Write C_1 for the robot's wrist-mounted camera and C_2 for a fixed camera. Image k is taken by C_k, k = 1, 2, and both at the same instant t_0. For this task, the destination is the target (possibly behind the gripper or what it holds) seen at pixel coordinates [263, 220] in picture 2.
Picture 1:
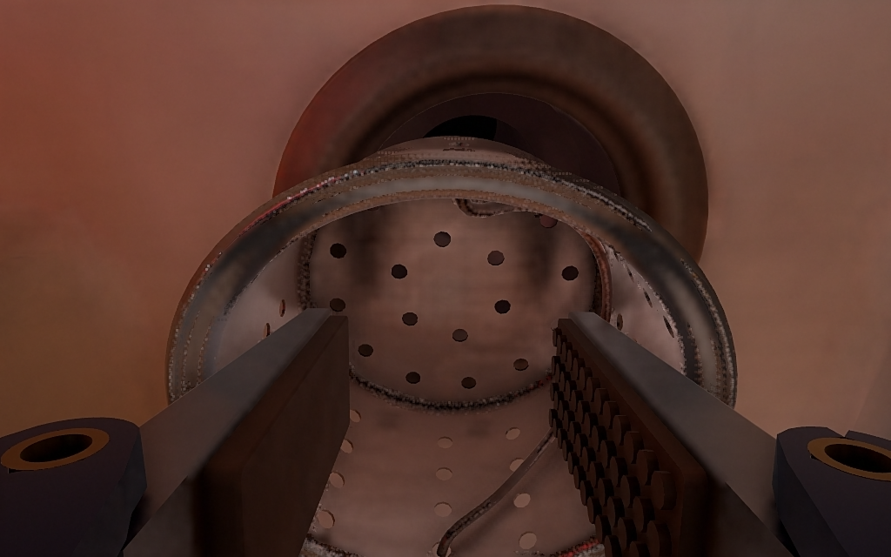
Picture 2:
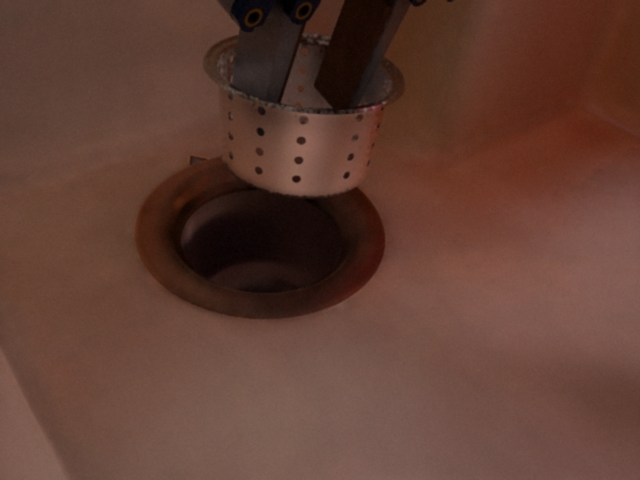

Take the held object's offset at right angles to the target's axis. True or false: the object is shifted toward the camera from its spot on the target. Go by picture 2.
False
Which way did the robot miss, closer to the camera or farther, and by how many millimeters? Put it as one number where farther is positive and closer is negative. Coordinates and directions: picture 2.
+4.9 mm
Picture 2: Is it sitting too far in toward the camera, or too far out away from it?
Too far out away from it
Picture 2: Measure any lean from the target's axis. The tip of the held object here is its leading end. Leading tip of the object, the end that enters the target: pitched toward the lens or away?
Toward the lens
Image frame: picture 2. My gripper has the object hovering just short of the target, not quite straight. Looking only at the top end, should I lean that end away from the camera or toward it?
Toward the camera.
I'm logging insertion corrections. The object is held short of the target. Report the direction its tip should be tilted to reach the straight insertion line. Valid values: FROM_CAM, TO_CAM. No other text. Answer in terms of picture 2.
FROM_CAM
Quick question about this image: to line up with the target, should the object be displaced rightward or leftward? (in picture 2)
It should be displaced leftward.
